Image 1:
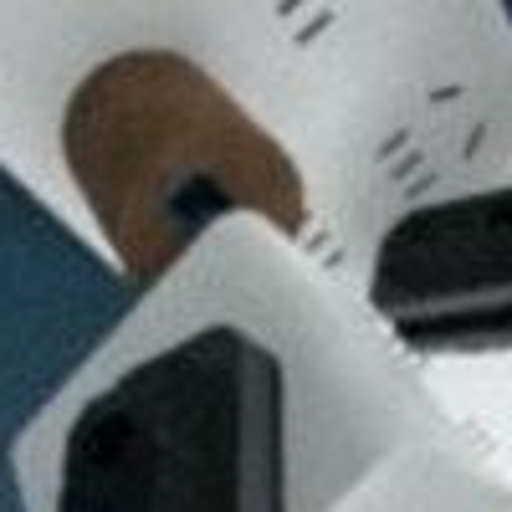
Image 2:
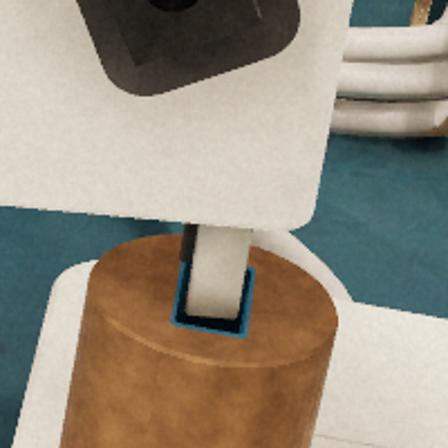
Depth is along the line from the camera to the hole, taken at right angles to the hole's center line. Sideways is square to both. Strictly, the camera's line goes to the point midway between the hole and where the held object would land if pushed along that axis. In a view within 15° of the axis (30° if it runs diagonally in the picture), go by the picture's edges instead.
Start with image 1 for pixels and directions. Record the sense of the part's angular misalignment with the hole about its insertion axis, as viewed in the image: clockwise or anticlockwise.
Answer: anticlockwise

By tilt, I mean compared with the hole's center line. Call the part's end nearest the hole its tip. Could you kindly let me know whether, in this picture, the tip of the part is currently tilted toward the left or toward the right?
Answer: The tip is tilted toward the right.

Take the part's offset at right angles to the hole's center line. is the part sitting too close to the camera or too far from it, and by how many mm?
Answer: too far from the camera, 2.4 mm

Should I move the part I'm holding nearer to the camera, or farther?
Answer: I should move it nearer.

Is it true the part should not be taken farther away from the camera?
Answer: Yes
